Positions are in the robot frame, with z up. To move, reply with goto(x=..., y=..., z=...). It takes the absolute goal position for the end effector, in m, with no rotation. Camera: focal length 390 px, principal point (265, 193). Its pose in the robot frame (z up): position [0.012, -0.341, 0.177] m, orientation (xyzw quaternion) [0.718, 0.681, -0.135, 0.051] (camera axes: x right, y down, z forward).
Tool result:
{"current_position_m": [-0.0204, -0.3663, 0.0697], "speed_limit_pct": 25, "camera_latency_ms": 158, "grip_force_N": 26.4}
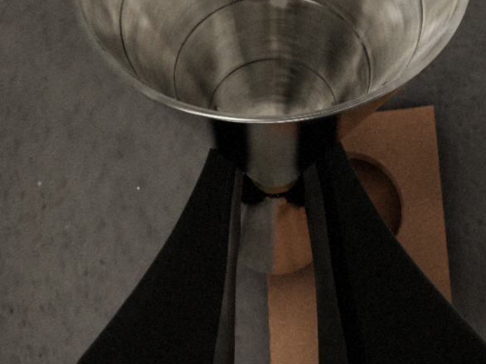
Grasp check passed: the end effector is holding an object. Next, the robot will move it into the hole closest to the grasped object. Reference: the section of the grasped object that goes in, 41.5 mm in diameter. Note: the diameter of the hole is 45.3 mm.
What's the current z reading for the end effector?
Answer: 0.0697

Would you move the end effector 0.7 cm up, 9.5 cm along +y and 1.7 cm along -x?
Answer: goto(x=-0.0374, y=-0.2713, z=0.0767)
